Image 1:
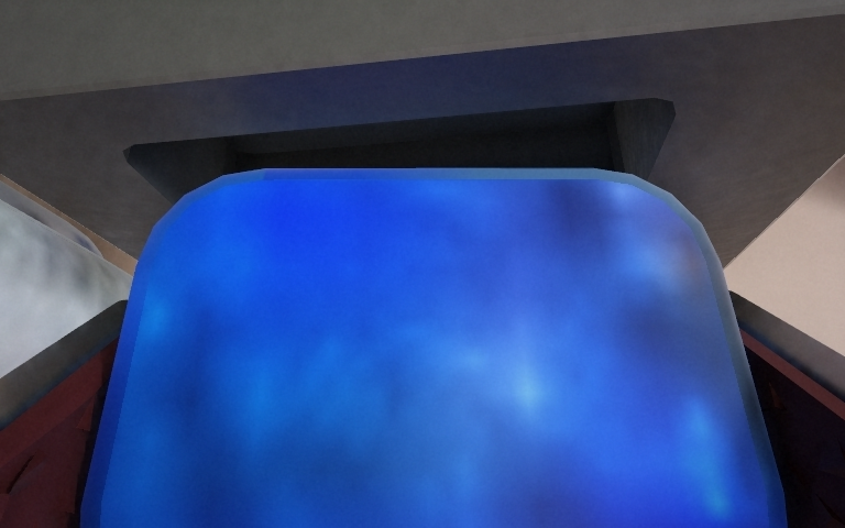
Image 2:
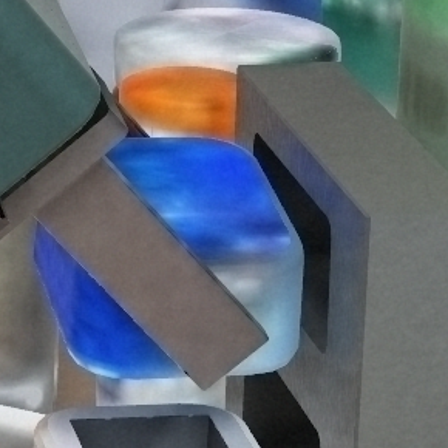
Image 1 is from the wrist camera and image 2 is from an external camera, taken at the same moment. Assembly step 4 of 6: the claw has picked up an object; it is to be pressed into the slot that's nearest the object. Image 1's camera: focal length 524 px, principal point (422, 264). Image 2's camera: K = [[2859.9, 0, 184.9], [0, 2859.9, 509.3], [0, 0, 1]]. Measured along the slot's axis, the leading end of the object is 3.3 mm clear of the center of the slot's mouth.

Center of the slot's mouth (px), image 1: (401, 190)
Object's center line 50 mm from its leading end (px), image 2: (53, 263)
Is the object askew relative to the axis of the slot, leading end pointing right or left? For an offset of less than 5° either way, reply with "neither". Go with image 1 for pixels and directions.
neither
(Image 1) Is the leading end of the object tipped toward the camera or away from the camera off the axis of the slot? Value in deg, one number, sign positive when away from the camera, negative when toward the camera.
-0.9
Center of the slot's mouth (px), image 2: (288, 239)
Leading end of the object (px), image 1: (426, 212)
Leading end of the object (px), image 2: (277, 248)
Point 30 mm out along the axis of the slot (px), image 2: (155, 246)
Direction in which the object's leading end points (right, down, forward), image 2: [0.97, -0.08, 0.21]
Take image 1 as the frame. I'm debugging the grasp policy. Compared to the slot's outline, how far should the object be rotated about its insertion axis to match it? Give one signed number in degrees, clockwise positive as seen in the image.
-8.3°
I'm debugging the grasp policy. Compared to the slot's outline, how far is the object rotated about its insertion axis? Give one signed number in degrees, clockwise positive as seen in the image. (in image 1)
8.3°
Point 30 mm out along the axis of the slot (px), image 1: (400, 409)
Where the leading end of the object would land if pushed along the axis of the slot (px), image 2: (292, 248)
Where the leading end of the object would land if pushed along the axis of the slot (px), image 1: (426, 192)
